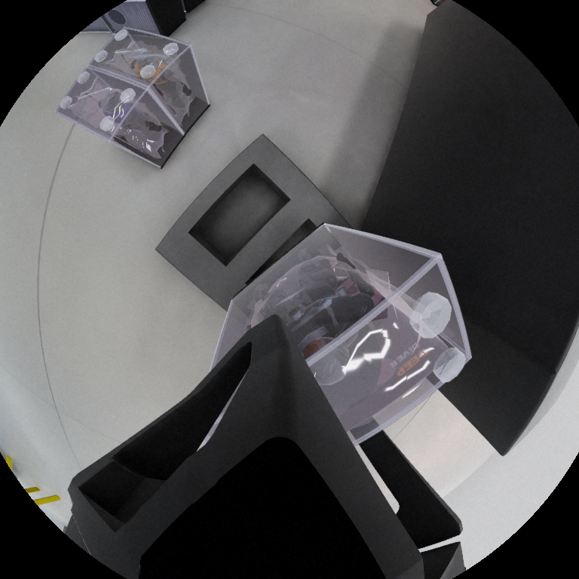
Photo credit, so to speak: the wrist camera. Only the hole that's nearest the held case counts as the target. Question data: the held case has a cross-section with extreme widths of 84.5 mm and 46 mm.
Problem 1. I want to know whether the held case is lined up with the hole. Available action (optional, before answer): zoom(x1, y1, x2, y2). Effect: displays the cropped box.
zoom(170, 120, 470, 420)
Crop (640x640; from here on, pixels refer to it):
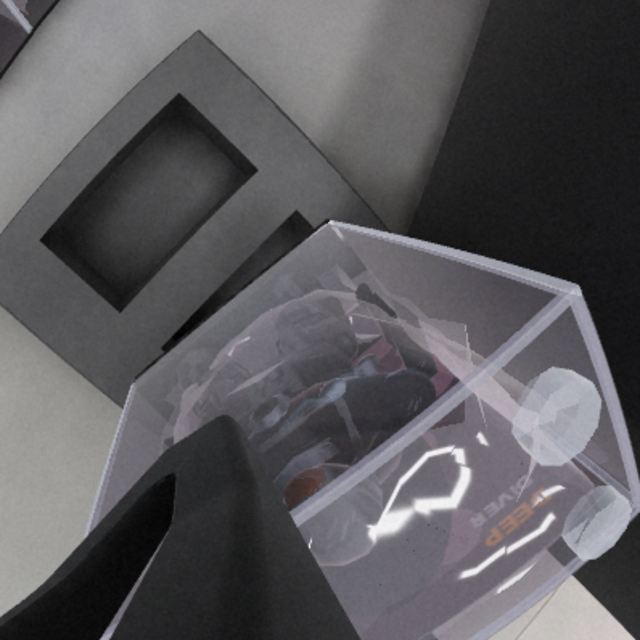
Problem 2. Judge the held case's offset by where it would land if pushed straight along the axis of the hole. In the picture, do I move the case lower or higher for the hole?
Move it lower in the picture.
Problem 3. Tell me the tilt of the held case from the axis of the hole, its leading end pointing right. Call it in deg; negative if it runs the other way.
4
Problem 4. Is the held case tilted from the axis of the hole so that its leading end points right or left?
Right
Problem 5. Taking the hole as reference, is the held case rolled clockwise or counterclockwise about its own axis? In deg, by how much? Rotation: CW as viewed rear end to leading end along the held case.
Clockwise, 6 degrees
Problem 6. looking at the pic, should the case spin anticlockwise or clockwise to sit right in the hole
anticlockwise
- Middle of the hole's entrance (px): (265, 315)
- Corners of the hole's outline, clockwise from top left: (296, 209), (364, 284), (236, 413), (160, 348)
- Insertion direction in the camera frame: [-0.18, -0.31, 0.93]
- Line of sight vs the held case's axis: 20 degrees
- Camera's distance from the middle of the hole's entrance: 22.3 cm
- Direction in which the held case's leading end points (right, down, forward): [-0.11, -0.33, 0.94]
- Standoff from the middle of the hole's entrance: 57.8 mm
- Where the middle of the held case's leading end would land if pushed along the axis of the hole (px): (243, 313)
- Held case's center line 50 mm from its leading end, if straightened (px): (312, 408)
